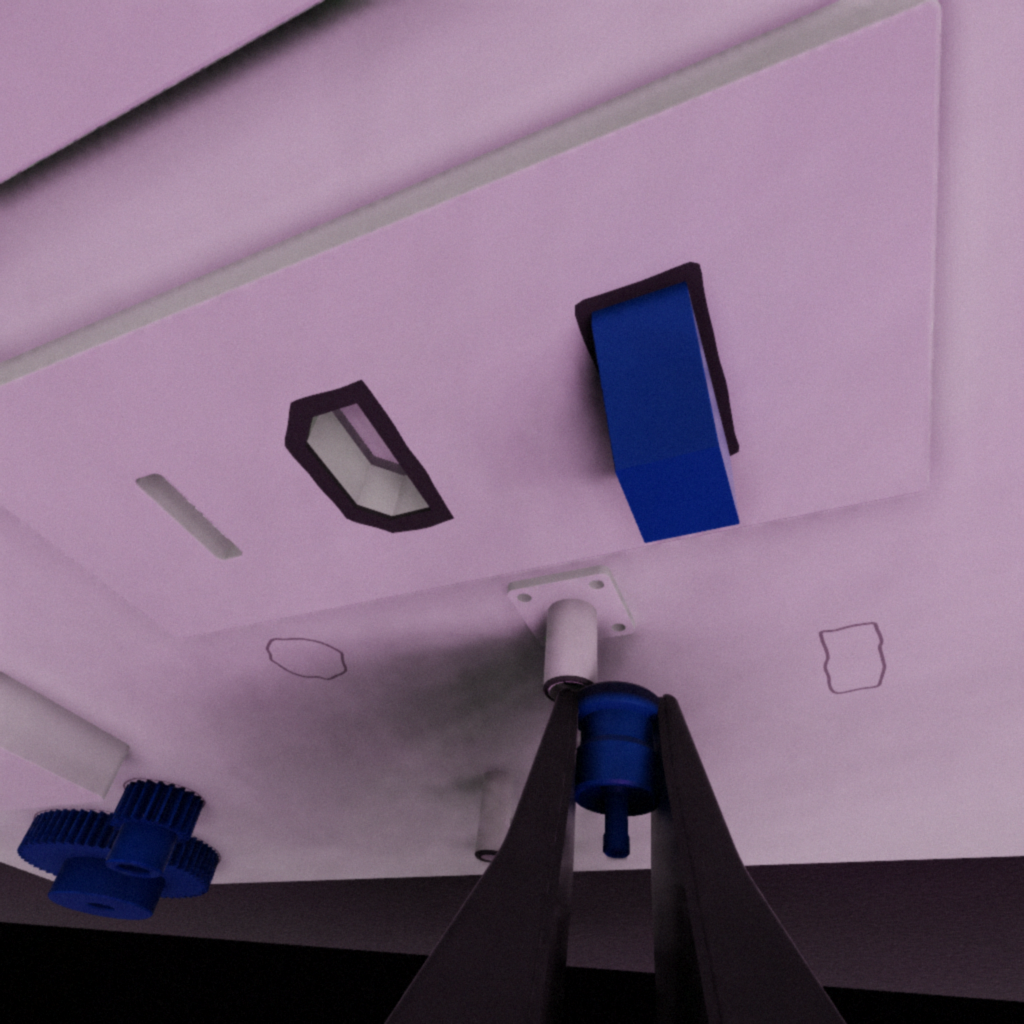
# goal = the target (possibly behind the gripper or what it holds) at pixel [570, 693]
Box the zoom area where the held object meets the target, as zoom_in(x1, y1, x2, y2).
zoom_in(470, 650, 740, 920)
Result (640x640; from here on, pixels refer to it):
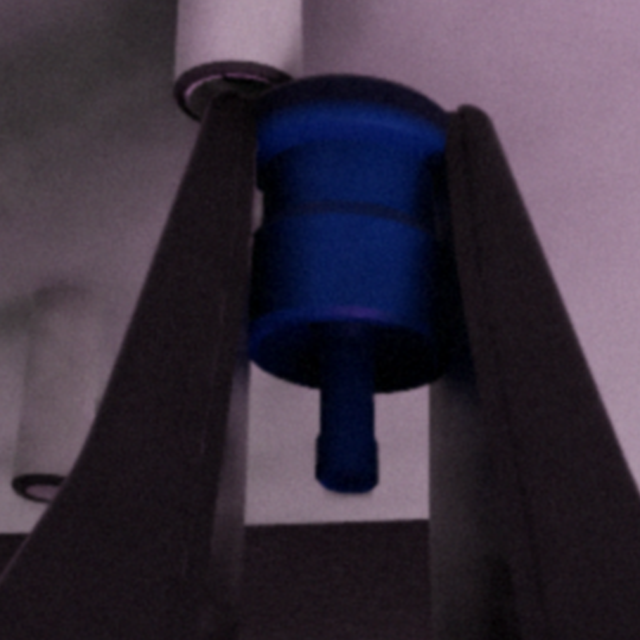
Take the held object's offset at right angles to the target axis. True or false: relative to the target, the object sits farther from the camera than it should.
True
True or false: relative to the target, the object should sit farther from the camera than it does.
False
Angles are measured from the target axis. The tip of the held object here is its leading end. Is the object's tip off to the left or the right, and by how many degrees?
The right, 2°
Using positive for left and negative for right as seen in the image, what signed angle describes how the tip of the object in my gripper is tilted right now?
-2°
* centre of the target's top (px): [237, 102]
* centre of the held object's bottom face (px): [348, 124]
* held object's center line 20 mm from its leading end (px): [346, 454]
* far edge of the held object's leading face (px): [345, 174]
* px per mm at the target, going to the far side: 7.8
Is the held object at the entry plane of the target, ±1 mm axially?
yes
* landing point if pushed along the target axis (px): [347, 117]
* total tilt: 2°
